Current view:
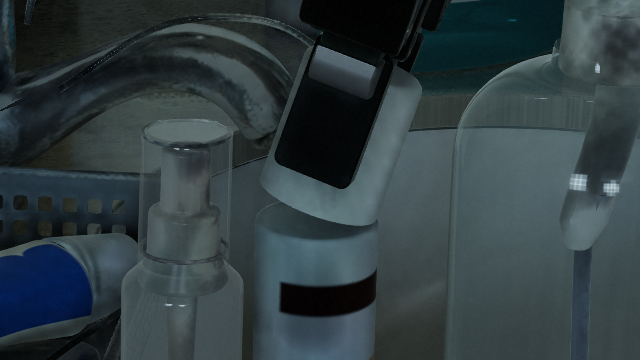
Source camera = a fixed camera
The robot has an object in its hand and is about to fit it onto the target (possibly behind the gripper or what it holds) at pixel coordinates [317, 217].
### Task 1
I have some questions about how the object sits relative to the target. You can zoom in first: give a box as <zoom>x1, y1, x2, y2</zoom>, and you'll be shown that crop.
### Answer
<zoom>220, 60, 470, 310</zoom>
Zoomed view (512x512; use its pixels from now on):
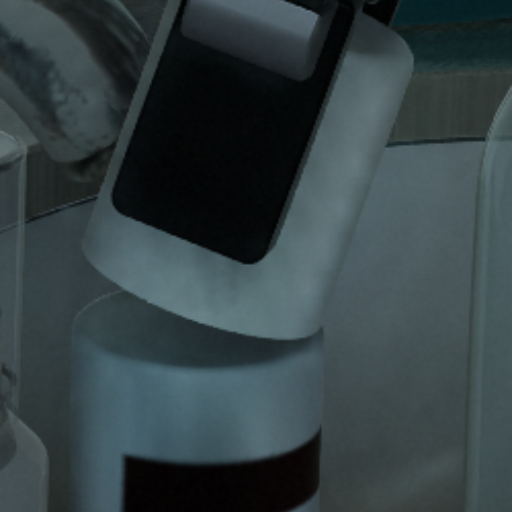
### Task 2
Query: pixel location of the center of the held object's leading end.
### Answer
(201, 284)
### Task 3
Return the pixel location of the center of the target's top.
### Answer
(199, 321)
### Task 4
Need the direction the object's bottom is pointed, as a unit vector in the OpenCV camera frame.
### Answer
[-0.32, 0.91, 0.28]
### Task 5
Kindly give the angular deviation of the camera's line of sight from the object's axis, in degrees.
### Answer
73.4°
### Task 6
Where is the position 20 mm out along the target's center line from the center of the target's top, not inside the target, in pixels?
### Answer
(203, 181)
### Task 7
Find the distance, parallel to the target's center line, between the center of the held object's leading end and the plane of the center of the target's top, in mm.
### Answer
5.4 mm
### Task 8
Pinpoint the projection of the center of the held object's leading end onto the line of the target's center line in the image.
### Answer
(200, 284)
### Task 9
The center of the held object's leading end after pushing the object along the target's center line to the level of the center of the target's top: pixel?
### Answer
(200, 321)
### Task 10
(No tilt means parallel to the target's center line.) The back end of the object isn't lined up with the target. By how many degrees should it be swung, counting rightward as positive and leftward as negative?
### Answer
-17.1°
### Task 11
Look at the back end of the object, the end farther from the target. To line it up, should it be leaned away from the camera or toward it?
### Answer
Toward it
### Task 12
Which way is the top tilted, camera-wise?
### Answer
Away from the camera.
